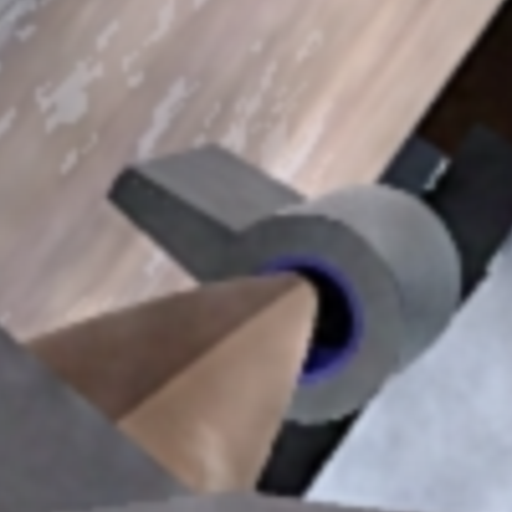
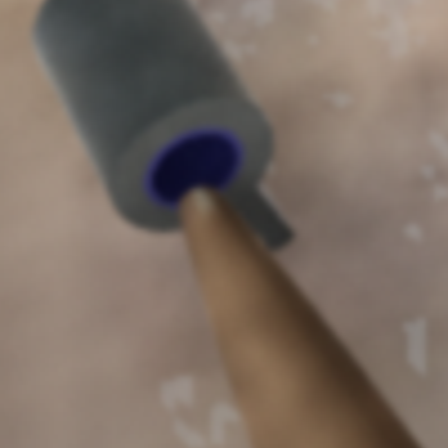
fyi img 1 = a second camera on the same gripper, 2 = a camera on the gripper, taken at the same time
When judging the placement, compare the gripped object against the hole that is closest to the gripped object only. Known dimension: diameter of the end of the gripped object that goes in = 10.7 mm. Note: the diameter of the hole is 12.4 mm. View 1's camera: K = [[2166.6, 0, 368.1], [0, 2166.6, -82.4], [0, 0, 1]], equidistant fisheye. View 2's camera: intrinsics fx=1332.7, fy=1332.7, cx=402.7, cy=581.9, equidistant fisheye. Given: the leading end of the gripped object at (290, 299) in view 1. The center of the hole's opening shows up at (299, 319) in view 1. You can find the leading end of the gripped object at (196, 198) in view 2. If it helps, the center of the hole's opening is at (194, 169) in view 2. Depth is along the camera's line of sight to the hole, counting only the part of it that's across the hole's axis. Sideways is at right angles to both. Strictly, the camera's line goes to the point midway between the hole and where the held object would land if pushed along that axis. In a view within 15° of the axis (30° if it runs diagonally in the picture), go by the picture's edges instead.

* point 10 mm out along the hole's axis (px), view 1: (276, 333)
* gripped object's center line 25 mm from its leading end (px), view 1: (241, 342)
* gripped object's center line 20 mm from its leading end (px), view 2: (250, 298)
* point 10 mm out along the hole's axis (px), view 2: (222, 217)
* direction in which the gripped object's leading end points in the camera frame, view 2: [-0.43, -0.80, 0.42]
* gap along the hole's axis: 3 mm
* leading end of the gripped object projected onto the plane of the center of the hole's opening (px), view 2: (188, 184)
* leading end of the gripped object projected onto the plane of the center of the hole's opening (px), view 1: (297, 295)

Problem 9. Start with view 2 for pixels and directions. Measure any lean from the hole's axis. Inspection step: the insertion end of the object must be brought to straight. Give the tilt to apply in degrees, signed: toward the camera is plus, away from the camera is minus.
3°

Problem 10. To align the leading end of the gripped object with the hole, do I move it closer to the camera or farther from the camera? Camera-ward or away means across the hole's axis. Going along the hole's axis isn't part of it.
closer

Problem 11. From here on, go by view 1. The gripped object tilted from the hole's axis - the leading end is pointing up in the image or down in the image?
up

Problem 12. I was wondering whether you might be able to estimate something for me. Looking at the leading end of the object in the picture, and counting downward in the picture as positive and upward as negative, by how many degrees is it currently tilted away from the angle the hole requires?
-3°

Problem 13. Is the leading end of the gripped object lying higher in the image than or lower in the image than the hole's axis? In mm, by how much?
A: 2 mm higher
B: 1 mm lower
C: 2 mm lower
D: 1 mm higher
A

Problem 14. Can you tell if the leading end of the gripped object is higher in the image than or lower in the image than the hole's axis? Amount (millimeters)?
2 mm higher
